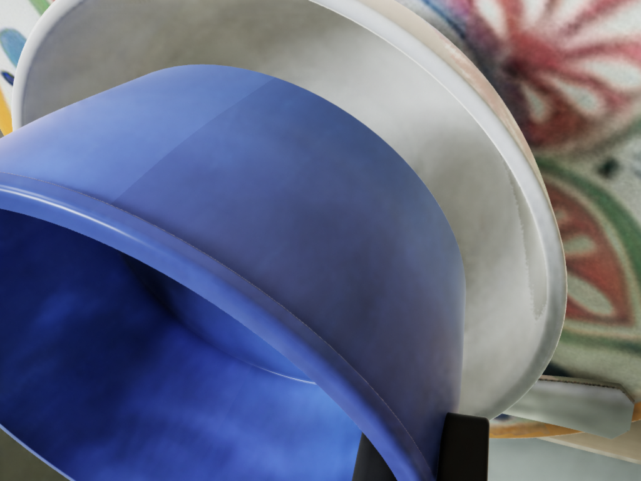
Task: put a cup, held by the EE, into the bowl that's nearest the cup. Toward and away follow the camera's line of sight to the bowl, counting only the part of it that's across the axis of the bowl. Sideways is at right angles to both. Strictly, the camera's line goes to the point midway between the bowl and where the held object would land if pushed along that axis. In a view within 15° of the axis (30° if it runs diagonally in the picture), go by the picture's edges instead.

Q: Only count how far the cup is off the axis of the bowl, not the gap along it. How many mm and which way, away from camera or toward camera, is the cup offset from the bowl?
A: 10.4 mm toward the camera.
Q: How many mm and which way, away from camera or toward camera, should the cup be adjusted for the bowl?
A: 10.4 mm away from the camera.
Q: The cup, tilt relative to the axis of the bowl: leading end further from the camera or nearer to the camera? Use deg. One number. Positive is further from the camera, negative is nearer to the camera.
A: -1
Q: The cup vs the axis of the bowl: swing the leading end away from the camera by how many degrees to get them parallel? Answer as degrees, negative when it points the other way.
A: 1
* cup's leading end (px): [265, 250]
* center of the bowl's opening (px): [259, 259]
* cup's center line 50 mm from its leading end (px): [141, 433]
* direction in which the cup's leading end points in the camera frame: [0.38, -0.64, 0.66]
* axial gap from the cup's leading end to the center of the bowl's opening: 4.9 mm
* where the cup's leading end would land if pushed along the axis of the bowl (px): [274, 237]
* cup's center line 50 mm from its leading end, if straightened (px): [140, 430]
